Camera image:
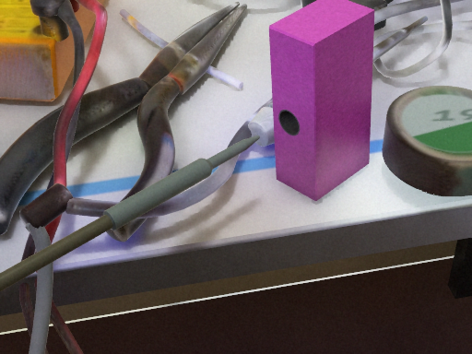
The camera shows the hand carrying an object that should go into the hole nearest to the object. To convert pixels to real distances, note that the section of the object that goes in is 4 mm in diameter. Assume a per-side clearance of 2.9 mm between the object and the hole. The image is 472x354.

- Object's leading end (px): [258, 136]
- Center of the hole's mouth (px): [289, 122]
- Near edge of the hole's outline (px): [295, 118]
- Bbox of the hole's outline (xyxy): [279, 110, 298, 134]
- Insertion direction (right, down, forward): [0.72, -0.46, 0.52]
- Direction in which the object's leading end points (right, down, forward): [0.73, -0.43, 0.53]
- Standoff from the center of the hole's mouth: 12 mm
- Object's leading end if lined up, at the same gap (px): [266, 136]
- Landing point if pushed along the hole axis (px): [281, 122]
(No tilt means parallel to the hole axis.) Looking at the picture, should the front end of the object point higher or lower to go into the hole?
higher
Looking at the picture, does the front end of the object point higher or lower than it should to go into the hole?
lower
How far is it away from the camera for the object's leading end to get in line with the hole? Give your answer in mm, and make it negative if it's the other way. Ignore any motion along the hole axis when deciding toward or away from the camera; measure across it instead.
-4
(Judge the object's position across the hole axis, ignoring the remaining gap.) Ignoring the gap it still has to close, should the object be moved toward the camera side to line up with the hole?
Yes
